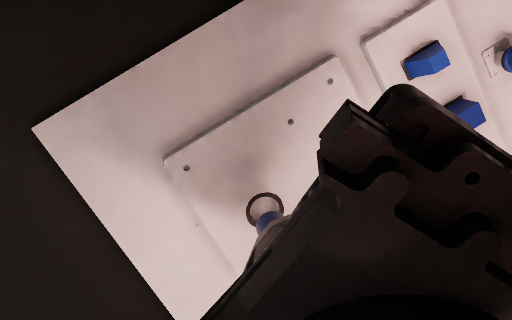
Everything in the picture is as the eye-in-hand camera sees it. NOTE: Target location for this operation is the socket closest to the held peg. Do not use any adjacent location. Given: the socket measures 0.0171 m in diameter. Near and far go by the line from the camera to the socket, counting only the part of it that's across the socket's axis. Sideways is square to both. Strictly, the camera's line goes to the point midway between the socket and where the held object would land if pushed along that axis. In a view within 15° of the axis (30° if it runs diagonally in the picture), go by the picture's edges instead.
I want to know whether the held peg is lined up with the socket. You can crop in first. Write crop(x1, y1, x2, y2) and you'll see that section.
crop(200, 170, 300, 270)
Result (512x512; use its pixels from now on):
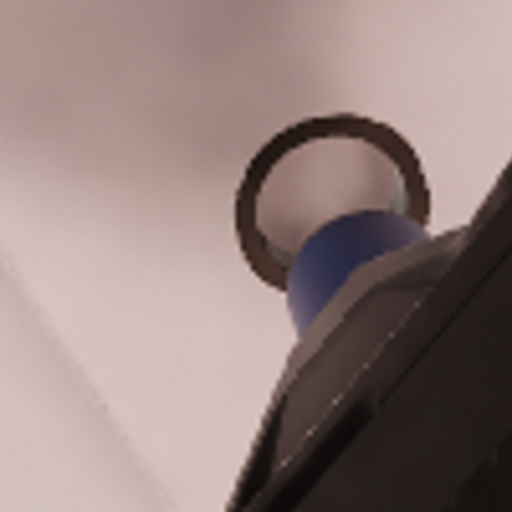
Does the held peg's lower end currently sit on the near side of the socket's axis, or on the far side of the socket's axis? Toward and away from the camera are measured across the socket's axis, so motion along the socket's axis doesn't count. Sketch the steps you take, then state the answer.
Leading end at (368, 288), socket at (332, 210)
Gap along the axis ≈ 31.8 mm
Pushed straight in, it lands at (313, 177)
Its miss has a component of 37.7 px to the near side
Scale that way ≈ 8.44 px/mm
Offset = 37.7 / 8.44 = 4.5 mm
Answer: Near side
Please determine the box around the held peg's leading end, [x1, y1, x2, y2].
[286, 208, 450, 368]
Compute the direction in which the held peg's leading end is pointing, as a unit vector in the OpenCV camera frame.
[-0.12, -0.18, 0.98]
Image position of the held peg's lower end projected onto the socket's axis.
(389, 325)
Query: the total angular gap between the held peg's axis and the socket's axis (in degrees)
4
